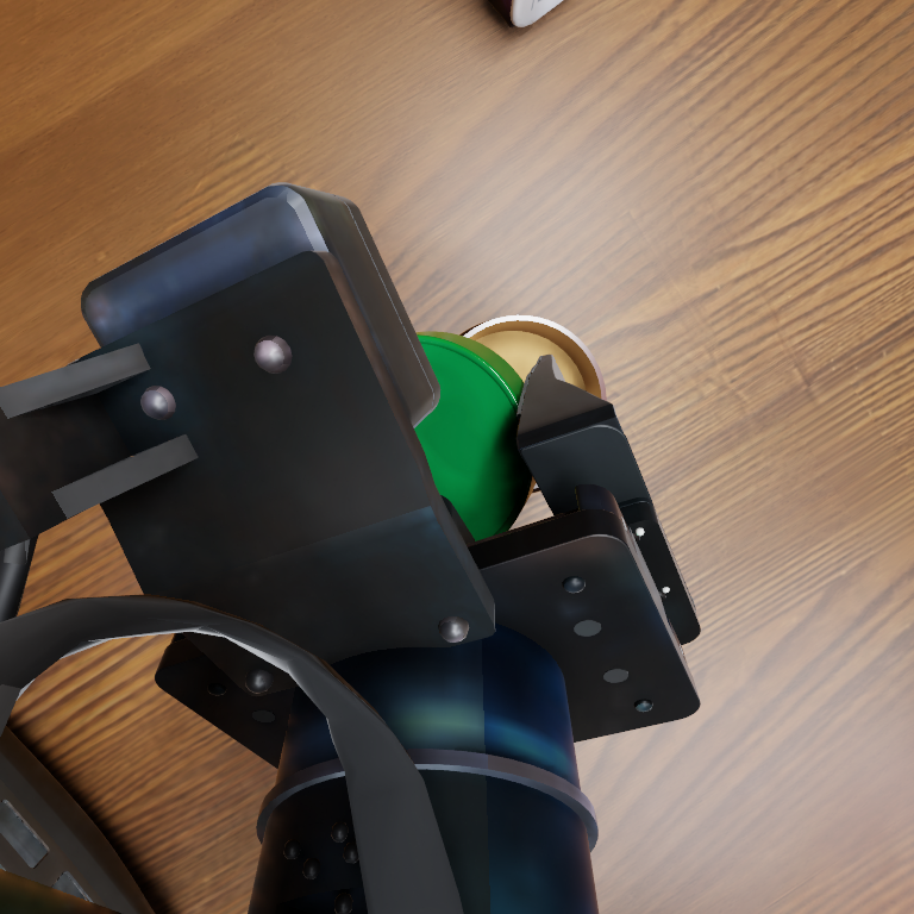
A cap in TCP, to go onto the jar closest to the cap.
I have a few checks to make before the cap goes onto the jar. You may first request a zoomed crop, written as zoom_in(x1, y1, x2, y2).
zoom_in(170, 130, 730, 690)
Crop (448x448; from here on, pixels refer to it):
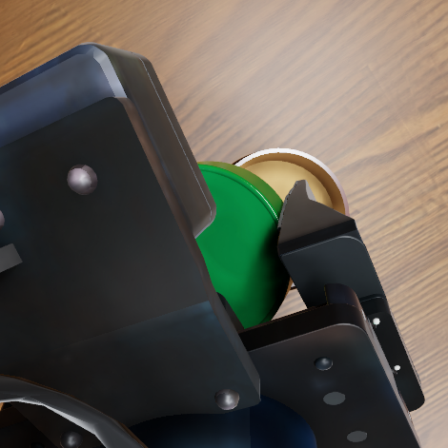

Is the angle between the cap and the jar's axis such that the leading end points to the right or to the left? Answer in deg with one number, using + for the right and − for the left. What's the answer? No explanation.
15

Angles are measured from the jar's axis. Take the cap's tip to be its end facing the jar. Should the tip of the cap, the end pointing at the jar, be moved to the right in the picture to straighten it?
No

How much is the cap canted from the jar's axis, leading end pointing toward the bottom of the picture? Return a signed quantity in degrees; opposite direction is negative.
-11

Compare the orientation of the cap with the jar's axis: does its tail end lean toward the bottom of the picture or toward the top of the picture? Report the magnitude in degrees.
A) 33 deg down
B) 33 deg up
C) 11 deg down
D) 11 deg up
C

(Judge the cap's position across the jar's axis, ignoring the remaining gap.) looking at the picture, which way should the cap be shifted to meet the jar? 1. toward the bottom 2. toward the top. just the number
2

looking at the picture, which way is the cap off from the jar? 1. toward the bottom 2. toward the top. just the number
1

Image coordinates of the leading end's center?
(210, 250)

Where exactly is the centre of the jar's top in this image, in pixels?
(280, 218)

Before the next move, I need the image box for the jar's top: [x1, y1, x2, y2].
[211, 148, 349, 287]

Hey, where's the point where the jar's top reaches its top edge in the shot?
(280, 147)

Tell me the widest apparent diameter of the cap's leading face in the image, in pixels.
176 px

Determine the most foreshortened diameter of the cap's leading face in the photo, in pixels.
166 px

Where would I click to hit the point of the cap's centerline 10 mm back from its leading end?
(203, 255)

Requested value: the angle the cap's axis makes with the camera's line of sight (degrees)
18 deg

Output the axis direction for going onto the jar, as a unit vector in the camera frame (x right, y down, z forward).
[-0.04, -0.01, 1.00]

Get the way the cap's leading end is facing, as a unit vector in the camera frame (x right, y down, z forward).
[0.22, -0.20, 0.95]

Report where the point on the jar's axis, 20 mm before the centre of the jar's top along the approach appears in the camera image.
(287, 214)

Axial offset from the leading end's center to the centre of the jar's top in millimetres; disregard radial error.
Hard to tell from nearly end-on: about 11 to 35 mm. A side view would settle it.

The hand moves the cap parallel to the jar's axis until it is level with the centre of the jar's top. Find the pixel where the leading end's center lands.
(210, 250)

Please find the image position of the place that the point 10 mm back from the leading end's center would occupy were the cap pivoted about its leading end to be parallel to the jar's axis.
(210, 250)
